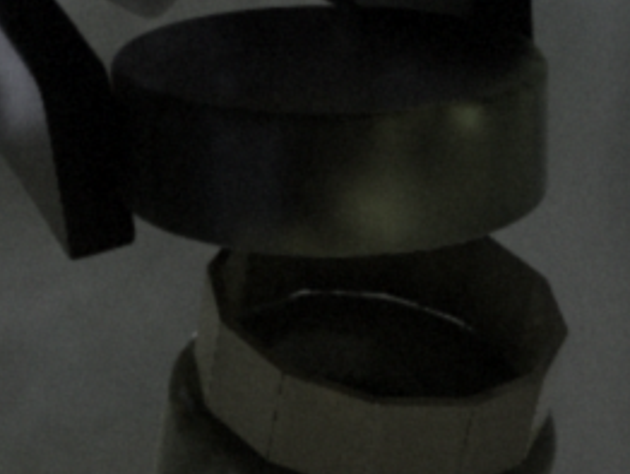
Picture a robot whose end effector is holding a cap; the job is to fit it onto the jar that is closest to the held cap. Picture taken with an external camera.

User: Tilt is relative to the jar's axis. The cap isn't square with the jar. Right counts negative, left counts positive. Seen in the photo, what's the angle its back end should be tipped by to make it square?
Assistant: -11°

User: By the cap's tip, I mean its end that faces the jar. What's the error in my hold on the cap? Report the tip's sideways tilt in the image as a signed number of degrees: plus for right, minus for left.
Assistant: 11°

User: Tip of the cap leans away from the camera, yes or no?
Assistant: No

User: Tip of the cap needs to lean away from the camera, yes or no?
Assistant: Yes

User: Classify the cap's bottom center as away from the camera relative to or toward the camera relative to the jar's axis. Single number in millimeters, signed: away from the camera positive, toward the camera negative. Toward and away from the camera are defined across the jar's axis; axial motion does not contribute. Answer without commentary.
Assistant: +3

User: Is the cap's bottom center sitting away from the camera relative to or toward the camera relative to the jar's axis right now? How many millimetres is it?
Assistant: away, 3 mm

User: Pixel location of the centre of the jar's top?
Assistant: (390, 298)

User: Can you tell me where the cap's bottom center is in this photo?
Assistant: (336, 188)

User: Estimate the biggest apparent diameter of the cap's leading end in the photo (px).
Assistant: 429 px

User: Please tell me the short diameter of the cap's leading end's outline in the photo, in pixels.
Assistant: 131 px

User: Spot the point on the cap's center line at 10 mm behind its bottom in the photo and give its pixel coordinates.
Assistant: (333, 96)

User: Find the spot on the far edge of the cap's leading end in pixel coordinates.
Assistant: (359, 126)

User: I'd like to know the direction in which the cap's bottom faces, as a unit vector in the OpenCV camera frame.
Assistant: [-0.04, 0.93, 0.38]

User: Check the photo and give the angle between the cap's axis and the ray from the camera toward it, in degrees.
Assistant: 72°

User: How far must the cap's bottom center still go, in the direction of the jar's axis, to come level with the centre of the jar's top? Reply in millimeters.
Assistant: 10 mm

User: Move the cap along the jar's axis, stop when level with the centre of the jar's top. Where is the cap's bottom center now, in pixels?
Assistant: (320, 270)
